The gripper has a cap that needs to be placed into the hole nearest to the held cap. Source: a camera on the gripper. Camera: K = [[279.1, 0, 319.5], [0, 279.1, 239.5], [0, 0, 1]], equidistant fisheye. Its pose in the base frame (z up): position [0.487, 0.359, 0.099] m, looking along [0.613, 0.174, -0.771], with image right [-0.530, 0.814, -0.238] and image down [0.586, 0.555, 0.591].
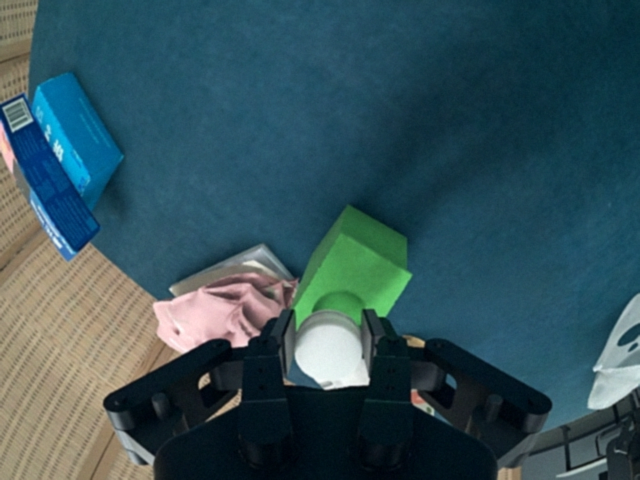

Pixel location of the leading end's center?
(328, 339)

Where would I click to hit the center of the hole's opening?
(339, 316)

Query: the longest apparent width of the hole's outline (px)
57 px

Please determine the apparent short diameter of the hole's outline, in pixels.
52 px

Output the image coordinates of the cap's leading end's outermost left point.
(296, 340)

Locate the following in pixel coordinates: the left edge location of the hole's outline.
(311, 318)

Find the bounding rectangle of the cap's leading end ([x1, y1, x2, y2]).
[296, 309, 360, 366]

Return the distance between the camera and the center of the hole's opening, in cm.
19.4 cm

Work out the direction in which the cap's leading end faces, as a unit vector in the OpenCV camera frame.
[0.03, -0.09, 1.00]

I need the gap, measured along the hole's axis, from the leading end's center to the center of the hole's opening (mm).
31.4 mm

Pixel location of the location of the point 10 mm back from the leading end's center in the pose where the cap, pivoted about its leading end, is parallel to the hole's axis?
(328, 346)

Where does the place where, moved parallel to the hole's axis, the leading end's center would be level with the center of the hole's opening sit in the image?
(328, 319)

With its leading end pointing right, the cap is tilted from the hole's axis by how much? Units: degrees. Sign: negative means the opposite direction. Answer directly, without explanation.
0

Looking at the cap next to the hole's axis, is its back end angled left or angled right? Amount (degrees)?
0°

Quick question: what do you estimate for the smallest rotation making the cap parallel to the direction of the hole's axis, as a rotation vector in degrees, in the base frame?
[0, 0, 0]

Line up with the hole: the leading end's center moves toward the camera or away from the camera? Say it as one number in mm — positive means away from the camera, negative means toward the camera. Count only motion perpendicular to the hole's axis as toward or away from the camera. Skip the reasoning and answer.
-1.5

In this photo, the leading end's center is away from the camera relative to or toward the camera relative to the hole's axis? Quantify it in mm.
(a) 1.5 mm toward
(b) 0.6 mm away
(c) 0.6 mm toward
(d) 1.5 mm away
d

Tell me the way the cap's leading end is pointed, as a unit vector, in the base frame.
[0.54, 0.15, -0.83]

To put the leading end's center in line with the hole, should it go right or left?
right

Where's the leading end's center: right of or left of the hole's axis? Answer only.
left

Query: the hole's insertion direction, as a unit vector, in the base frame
[0.54, 0.14, -0.83]
